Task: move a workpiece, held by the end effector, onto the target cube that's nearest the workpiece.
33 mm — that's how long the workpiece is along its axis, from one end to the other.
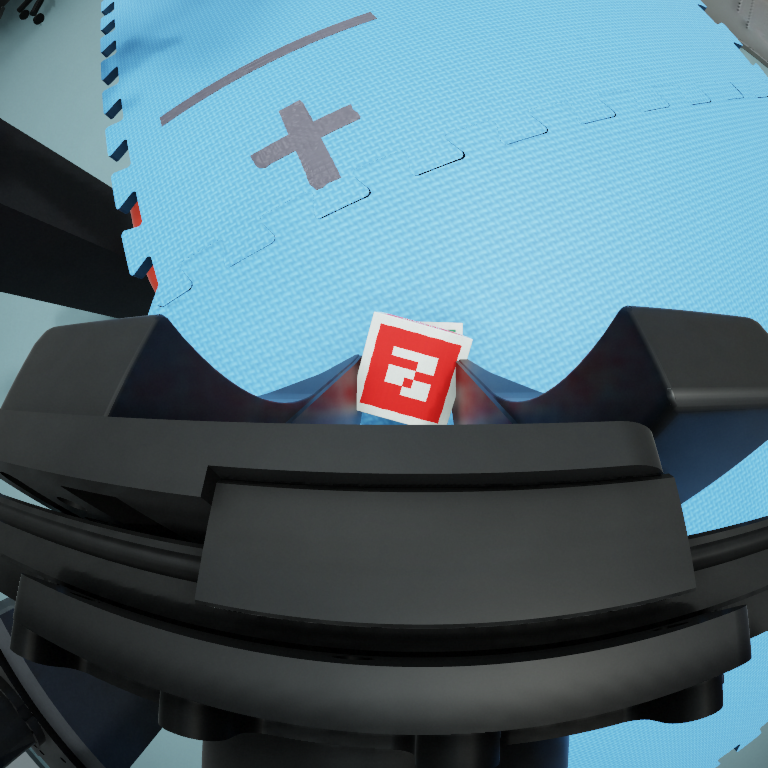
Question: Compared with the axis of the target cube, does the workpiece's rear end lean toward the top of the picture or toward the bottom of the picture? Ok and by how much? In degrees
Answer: 11° down
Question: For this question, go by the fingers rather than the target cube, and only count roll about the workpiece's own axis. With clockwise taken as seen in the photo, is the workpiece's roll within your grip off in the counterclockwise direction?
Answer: No
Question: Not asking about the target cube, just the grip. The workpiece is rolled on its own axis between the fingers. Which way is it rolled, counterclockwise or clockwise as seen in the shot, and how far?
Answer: Clockwise, 16°
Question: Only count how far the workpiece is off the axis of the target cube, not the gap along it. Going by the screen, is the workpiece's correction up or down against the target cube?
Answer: The correction is up on the screen.
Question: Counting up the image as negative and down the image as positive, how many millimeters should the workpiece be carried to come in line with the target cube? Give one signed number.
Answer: -1 mm
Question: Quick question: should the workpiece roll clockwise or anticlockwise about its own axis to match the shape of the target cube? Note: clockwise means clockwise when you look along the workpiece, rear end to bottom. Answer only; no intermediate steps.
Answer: Anticlockwise
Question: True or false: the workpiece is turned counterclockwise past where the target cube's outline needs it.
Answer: False
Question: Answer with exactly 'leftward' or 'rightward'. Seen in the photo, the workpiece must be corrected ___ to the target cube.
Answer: rightward
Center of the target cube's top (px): (422, 360)
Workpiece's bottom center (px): (409, 361)
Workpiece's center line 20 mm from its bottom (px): (409, 368)
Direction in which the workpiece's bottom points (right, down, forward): [0.06, -0.18, 0.98]
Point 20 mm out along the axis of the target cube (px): (423, 357)
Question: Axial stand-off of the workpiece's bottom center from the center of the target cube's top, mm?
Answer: Unclear from nearly end-on: probably 0 to 15 mm. A look from the side would settle it.
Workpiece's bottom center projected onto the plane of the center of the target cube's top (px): (410, 362)
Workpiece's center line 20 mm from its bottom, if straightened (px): (408, 358)
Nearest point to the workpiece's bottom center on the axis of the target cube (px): (422, 360)
